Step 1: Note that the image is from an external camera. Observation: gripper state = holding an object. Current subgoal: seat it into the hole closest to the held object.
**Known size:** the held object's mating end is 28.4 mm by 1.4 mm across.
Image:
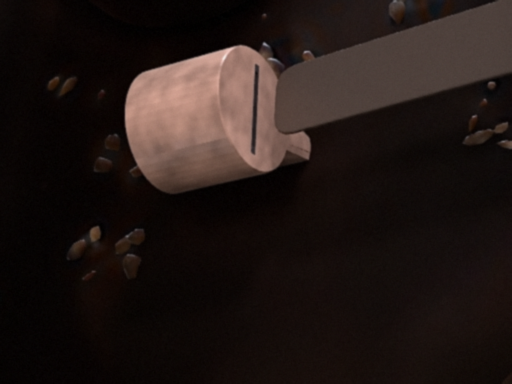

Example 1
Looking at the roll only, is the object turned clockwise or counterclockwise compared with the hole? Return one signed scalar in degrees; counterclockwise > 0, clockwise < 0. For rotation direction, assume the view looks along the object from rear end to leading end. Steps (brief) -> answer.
Across its leading end, its midline runs from [274, 131] to [277, 77]
Matched to the hole, that would run from [275, 132] to [275, 76]
So it's rolled about 6° clockwise
=> -6

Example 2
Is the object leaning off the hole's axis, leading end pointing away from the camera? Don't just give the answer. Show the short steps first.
If it were straight, the object would be seen about 60° from end-on
It's seen about 63° from end-on
Its rear end leans 63 - 60 = 3° away from the camera, so its leading end points toward the camera
=> No

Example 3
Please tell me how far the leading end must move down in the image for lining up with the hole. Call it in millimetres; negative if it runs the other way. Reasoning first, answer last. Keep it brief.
Leading end at [275, 104], hole at [255, 108]
Gap along the axis ≈ 8.9 mm
Pushed straight in, it lands at [254, 109]
Its miss has a component of 0.5 px down in the image
Scale that way ≈ 2.84 px/mm
Offset = 0.5 / 2.84 = 0.2 mm
=> -0.2
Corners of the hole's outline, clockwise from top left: [255, 70], [258, 73], [255, 147], [251, 145]
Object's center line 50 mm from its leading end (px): [403, 66]
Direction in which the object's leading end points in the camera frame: [-0.85, 0.22, 0.48]
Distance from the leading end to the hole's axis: 0.7 mm
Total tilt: 3 degrees
